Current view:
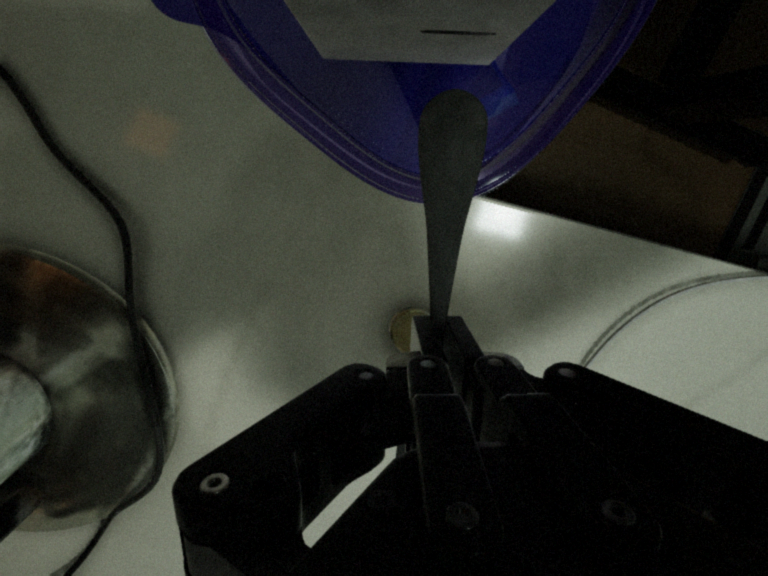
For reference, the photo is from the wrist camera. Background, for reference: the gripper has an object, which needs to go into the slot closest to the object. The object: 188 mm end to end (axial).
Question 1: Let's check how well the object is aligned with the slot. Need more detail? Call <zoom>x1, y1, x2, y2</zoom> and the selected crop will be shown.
<zoom>190, 0, 650, 460</zoom>
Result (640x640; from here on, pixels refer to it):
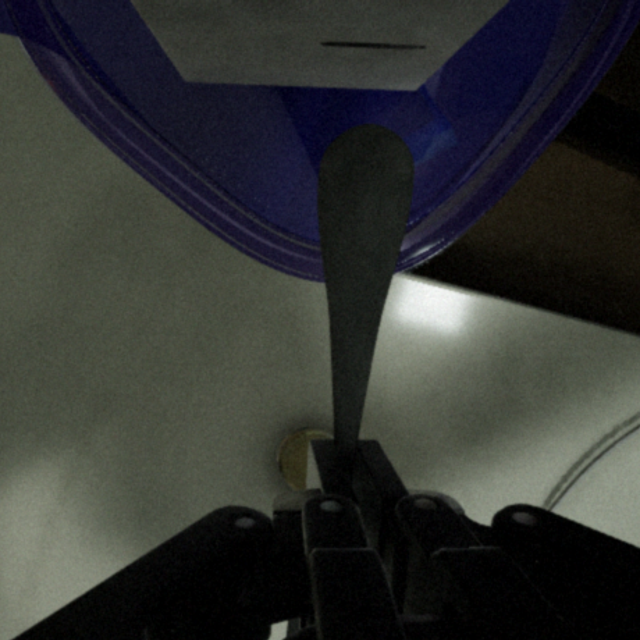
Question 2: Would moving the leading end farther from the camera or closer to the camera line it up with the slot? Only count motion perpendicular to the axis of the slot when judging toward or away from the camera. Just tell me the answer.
farther
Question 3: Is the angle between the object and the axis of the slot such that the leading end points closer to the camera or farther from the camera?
closer
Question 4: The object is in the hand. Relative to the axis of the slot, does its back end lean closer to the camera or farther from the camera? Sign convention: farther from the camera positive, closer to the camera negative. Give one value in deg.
4
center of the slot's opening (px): (373, 45)
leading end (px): (370, 123)
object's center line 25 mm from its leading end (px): (361, 238)
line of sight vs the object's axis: 86°
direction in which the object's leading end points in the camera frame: [0.03, -0.93, -0.36]
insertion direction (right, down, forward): [0.04, -0.96, -0.29]
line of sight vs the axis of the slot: 76°
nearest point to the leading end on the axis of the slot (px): (366, 127)
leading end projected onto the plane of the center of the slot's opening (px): (377, 38)
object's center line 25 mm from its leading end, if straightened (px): (361, 239)
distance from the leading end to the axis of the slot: 5 mm
